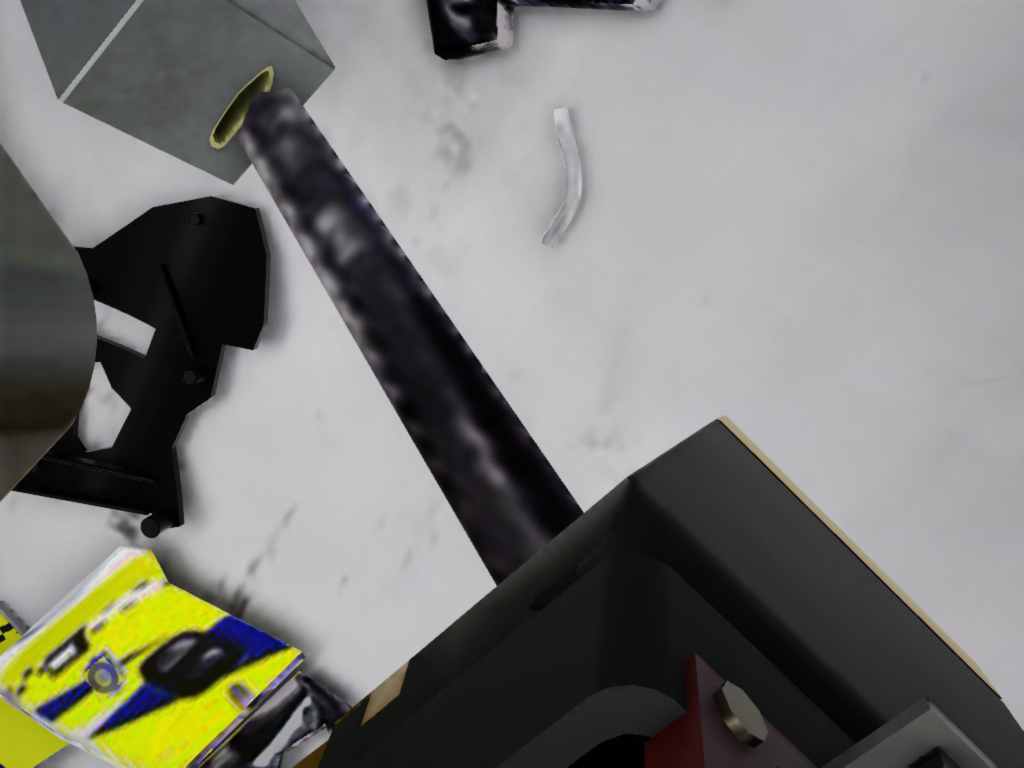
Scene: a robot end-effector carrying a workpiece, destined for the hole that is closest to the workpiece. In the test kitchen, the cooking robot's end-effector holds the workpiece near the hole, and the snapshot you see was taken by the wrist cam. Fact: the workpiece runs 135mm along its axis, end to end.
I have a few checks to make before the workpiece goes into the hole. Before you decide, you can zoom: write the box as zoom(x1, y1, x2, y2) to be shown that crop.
zoom(80, 0, 520, 440)
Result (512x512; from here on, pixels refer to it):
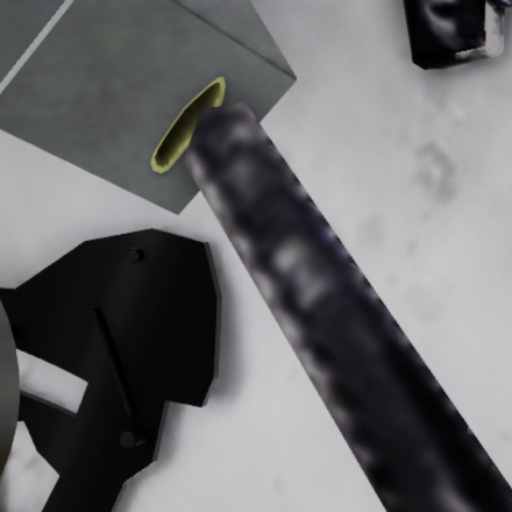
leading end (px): x=200, y=114
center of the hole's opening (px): x=188, y=124
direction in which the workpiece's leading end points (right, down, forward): [-0.52, -0.76, 0.38]
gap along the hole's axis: 3.9 mm
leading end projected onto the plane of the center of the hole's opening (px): x=190, y=95
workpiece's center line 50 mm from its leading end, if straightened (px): x=353, y=404
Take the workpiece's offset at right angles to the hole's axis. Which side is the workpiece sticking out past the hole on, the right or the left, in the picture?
right
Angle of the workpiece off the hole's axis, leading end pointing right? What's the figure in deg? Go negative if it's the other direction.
-4
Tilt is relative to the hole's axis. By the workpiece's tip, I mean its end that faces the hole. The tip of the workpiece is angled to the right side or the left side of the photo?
It is angled to the left side.
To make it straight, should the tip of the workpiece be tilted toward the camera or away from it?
The tip should be tilted 10° away from the camera.
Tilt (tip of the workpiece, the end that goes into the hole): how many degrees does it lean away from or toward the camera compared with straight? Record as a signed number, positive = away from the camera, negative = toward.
-10°
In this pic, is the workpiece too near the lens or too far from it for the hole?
Too near
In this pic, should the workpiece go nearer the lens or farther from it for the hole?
Farther
